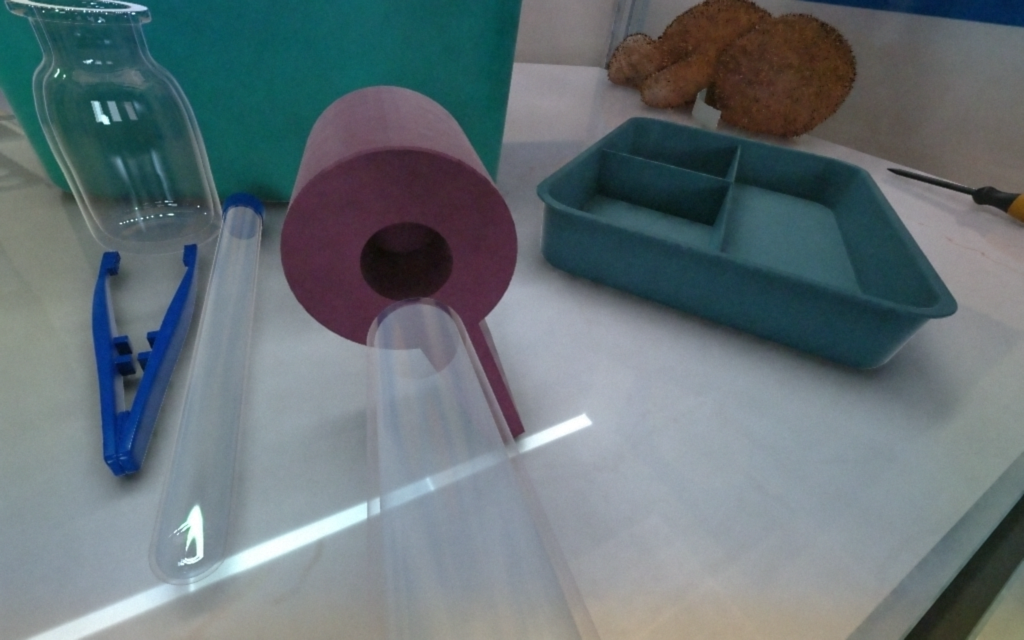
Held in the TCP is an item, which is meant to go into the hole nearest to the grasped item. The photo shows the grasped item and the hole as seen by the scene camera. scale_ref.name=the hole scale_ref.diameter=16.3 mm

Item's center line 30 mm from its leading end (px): [452, 504]
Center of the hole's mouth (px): [407, 264]

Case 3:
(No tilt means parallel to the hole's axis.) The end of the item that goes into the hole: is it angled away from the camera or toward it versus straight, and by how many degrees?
Away from the camera, 13°
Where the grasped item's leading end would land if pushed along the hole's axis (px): [405, 261]
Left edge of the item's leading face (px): [367, 350]
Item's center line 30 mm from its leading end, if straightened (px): [449, 553]

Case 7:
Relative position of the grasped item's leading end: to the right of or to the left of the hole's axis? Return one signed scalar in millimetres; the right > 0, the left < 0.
-0.3

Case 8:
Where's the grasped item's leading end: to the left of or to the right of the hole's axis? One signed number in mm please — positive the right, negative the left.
-0.3
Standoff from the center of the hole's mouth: 22.6 mm

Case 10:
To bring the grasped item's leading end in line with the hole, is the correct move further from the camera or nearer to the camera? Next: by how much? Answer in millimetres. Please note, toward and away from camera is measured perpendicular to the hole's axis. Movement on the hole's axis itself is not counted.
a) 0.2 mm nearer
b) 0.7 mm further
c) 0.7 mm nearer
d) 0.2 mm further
b

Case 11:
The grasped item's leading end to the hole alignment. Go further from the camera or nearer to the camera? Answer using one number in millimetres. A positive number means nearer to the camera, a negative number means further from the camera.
-0.7
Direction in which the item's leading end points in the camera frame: [-0.28, -0.41, 0.87]
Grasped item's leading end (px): [417, 342]
